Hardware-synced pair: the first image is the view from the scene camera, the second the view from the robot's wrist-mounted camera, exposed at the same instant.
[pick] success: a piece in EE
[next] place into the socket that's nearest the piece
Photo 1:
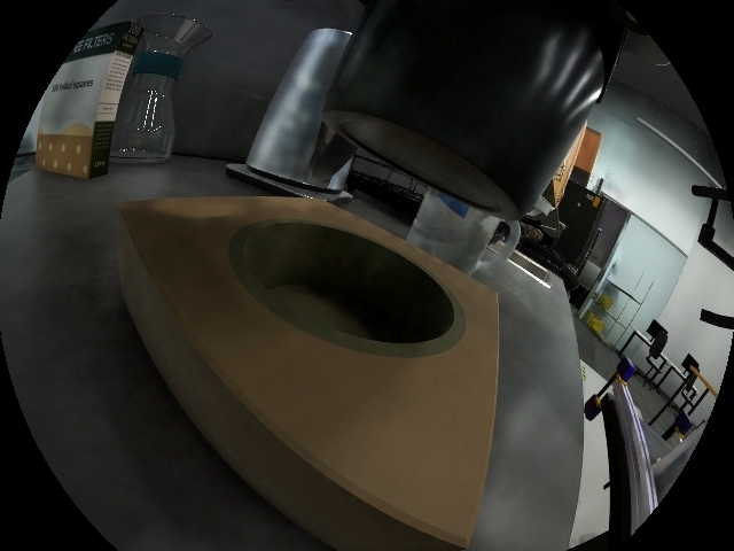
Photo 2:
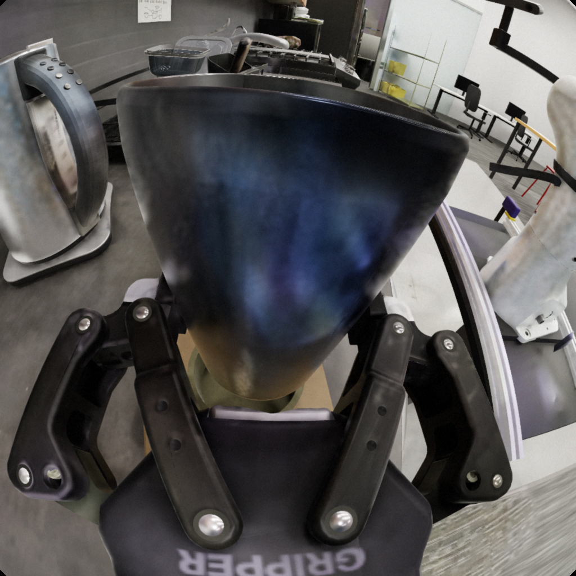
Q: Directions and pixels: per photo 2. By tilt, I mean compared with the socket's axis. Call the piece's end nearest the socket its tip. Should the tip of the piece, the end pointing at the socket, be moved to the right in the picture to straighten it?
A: Yes
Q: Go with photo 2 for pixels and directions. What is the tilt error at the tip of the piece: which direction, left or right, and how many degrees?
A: Left, 2°
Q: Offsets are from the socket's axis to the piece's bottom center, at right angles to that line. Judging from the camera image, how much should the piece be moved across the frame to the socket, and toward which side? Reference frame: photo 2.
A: 8 mm toward the left
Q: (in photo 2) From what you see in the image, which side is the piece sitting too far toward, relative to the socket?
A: The right
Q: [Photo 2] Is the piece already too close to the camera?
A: Yes
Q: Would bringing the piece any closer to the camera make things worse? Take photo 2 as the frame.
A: Yes
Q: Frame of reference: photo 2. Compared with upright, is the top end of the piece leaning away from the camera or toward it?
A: away
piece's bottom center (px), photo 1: [420, 167]
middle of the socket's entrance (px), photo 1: [355, 266]
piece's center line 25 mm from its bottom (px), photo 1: [458, 96]
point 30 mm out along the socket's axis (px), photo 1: [391, 176]
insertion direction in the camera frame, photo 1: [-0.35, 0.85, 0.39]
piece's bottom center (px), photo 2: [259, 350]
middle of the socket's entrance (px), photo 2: [246, 370]
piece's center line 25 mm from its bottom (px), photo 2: [262, 323]
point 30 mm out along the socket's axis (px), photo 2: [245, 352]
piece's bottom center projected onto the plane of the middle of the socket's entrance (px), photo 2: [258, 372]
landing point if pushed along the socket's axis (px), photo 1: [372, 279]
